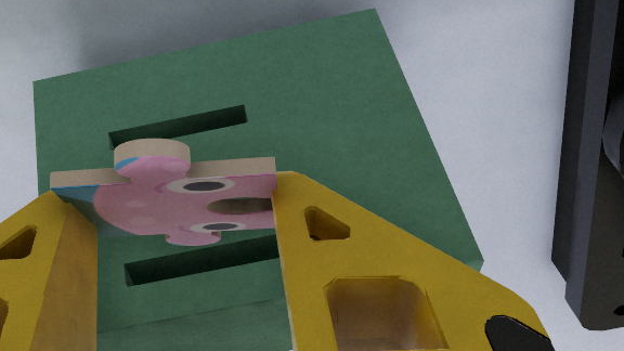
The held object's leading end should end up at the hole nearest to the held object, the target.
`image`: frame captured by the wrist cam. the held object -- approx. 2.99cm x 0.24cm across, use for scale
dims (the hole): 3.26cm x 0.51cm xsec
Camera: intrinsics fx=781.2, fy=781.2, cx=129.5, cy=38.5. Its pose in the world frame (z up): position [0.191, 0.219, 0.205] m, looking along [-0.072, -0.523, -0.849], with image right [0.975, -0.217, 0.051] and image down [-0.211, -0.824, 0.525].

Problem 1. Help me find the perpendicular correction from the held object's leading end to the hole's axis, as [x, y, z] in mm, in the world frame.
[-0.7, 2.1, -6.1]
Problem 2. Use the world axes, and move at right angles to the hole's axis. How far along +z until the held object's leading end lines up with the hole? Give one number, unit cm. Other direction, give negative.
-0.61
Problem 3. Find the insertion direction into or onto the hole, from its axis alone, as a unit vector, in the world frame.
[0.00, -0.95, -0.32]
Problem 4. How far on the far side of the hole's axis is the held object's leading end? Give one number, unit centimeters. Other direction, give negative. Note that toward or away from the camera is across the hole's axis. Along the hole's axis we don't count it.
-0.65
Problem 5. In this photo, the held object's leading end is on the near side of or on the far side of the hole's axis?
Near side
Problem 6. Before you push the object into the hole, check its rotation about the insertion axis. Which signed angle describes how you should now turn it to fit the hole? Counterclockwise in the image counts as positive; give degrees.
+9°
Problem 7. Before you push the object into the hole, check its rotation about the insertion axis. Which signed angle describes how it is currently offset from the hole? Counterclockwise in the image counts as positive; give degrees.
-9°
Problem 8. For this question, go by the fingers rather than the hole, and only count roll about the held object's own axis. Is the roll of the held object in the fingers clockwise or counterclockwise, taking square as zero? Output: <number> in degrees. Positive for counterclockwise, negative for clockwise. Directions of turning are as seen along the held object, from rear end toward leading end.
-1
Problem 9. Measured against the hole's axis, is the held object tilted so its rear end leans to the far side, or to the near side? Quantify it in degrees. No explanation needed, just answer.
Near side, 11°
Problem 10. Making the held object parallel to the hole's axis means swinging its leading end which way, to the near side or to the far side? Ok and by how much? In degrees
Near side, 11°
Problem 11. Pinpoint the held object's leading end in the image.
(196, 239)
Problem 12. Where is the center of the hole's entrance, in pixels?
(202, 260)
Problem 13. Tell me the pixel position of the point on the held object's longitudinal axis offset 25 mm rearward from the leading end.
(176, 203)
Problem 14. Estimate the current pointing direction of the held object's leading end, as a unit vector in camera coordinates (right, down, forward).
[0.19, 0.44, 0.88]
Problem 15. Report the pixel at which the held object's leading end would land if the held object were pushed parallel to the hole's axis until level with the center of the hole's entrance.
(211, 290)
